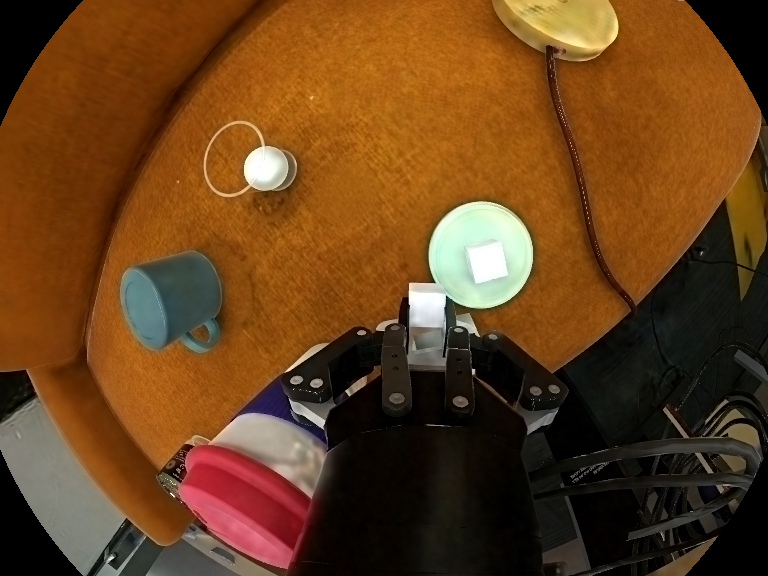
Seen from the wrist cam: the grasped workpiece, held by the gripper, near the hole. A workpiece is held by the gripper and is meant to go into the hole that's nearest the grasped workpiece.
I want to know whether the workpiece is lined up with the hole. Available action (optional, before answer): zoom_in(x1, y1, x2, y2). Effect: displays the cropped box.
zoom_in(360, 270, 470, 380)
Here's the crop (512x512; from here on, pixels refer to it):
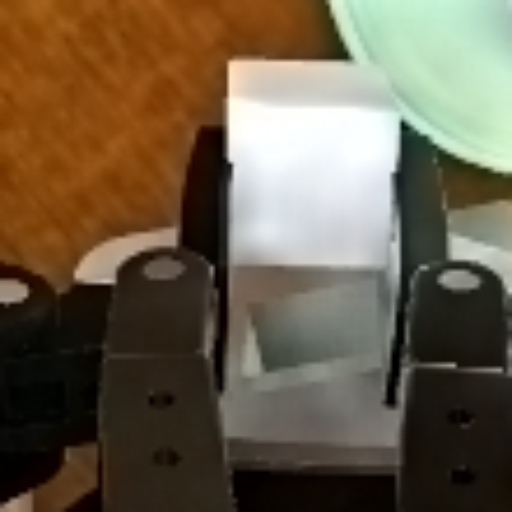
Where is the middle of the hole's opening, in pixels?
x=323, y=323
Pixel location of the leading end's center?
x=302, y=234
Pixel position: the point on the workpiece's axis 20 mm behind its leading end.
x=309, y=110
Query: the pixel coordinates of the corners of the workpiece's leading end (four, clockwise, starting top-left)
x=223, y=202, x=372, y=206, x=388, y=269, x=222, y=265
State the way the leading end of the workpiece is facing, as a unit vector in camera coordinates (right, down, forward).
[-0.01, 0.95, 0.30]
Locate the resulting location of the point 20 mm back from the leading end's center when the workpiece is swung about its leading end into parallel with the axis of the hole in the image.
x=274, y=113
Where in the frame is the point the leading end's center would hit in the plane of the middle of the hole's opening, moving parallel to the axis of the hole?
x=322, y=324
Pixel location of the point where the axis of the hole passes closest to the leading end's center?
x=303, y=233
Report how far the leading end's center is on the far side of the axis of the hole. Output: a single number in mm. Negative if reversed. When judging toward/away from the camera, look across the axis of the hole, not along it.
-0.2
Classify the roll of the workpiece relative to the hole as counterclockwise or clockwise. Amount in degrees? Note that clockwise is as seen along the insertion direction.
counterclockwise, 2°
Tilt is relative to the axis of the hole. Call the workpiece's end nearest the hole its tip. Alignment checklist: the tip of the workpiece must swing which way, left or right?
right
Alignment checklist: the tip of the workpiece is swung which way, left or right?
left
